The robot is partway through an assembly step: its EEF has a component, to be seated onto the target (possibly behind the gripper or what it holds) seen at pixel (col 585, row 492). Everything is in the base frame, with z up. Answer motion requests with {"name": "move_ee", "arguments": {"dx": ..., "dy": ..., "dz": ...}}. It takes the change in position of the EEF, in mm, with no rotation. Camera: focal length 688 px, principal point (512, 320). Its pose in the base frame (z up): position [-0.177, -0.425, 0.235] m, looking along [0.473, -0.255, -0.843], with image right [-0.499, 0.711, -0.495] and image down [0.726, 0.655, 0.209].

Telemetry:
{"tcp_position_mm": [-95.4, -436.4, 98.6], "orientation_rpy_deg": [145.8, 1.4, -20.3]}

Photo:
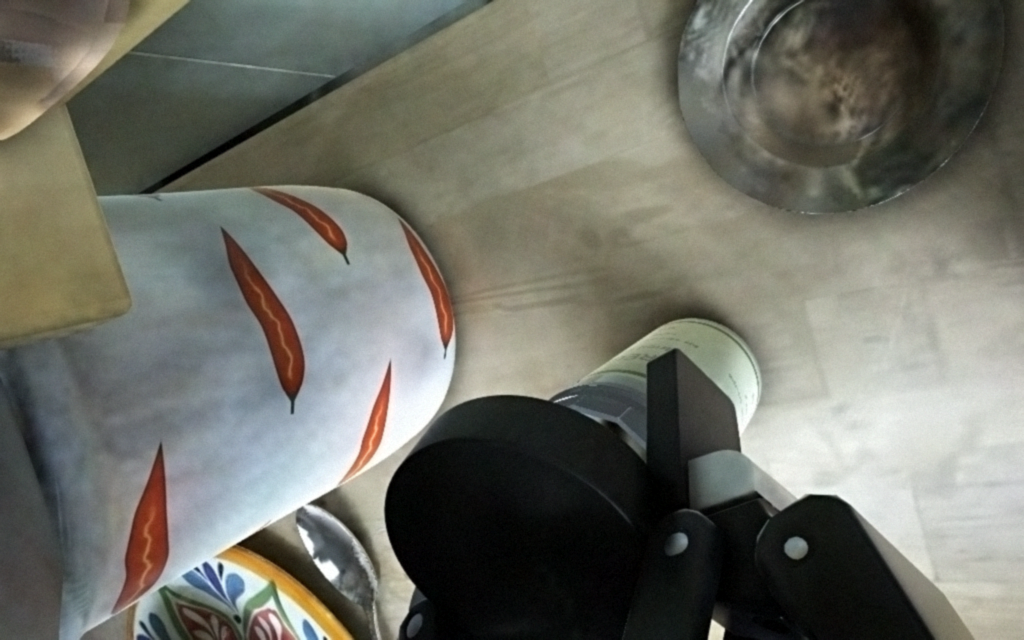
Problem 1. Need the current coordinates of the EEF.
[-95.4, -436.4, 98.6]
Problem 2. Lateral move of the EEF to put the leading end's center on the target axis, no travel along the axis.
{"name": "move_ee", "arguments": {"dx": 15.8, "dy": 4.1, "dz": 0.0}}
